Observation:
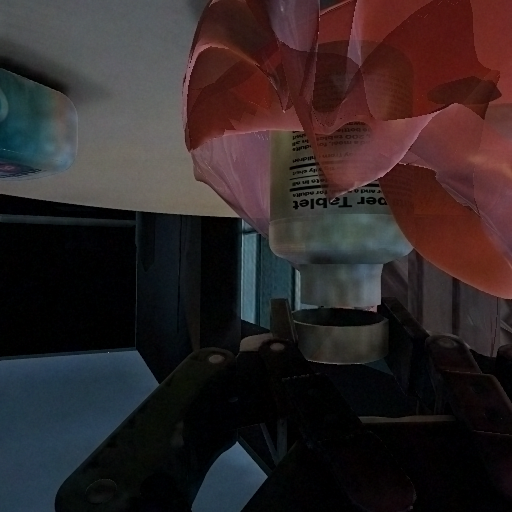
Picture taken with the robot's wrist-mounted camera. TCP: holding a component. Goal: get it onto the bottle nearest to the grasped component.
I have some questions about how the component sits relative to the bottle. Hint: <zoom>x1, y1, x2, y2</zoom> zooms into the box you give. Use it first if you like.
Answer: <zoom>240, 230, 410, 400</zoom>
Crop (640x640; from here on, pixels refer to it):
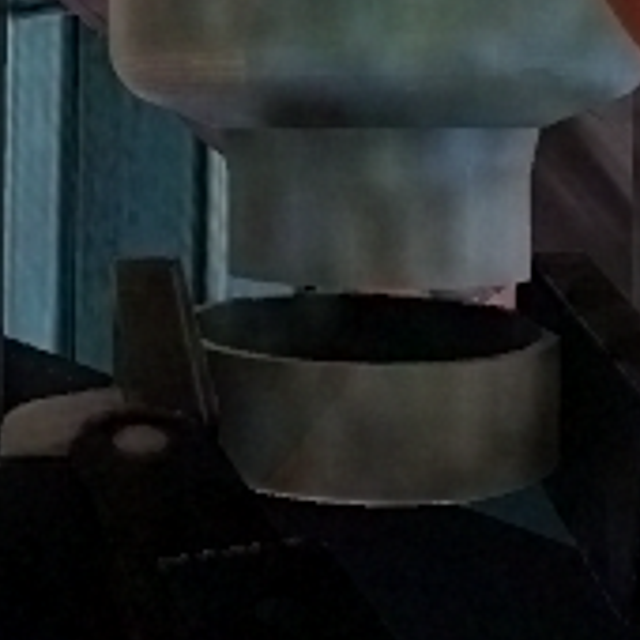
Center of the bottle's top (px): (376, 273)
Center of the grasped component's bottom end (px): (360, 324)
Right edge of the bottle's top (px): (531, 276)
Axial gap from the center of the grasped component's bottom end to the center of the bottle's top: 5.0 mm
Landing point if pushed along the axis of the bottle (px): (360, 276)

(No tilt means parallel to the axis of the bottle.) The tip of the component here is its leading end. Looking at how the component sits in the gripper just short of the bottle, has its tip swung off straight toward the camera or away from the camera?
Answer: Its tip has swung 4° toward the camera.

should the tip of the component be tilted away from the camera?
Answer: yes

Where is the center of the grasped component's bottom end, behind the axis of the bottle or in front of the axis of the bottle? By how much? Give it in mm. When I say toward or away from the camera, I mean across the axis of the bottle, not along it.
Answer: Can't tell exactly from this view: probably between 12.0 mm in front and 5.0 mm behind. A closer look or another angle would help.

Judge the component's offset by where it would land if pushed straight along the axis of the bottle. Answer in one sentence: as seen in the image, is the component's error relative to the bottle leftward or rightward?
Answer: Its error is leftward.

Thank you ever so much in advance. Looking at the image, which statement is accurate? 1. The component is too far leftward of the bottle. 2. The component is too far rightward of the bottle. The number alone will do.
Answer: 1
